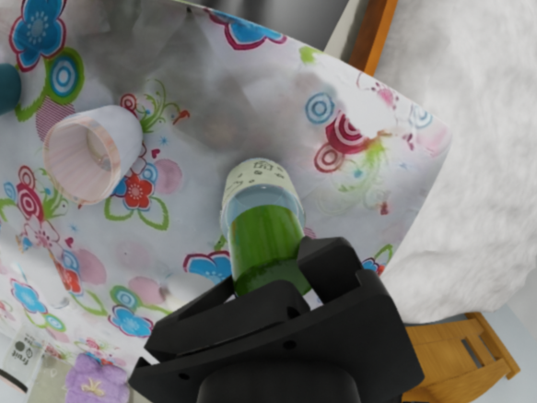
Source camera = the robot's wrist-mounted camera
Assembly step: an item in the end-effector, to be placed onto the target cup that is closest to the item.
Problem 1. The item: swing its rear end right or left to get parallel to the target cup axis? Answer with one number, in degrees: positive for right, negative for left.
-4

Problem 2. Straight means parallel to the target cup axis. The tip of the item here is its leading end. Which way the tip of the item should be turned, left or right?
It should be turned to the right.

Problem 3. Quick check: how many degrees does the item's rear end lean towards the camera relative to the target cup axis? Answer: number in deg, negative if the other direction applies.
-10

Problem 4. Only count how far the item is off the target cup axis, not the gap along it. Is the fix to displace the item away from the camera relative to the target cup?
Yes
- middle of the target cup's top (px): (263, 225)
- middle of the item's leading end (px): (264, 233)
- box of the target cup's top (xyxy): [221, 188, 303, 256]
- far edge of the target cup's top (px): (267, 256)
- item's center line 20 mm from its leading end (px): (269, 254)
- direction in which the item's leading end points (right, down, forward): [-0.17, -0.54, 0.82]
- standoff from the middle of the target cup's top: 1.57 cm
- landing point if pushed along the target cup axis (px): (262, 221)
